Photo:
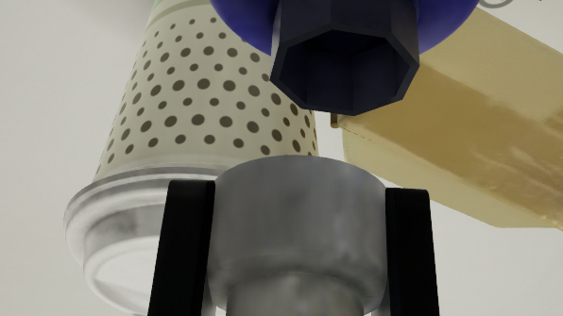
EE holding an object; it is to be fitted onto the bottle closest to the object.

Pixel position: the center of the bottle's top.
(343,73)
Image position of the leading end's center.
(299,201)
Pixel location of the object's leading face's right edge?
(391,203)
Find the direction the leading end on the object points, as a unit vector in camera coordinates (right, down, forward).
[0.02, -0.81, 0.58]
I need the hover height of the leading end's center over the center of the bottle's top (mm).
15.8
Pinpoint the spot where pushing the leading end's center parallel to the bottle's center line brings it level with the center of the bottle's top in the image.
(302,119)
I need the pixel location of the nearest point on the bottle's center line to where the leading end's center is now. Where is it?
(343,159)
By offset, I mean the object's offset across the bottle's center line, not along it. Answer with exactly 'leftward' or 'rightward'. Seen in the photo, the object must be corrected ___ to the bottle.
rightward
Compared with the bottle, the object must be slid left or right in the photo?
Right
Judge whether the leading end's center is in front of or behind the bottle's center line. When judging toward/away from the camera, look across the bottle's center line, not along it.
Behind
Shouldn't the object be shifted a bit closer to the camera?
Yes
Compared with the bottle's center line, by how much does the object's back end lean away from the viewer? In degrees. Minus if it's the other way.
-0.2
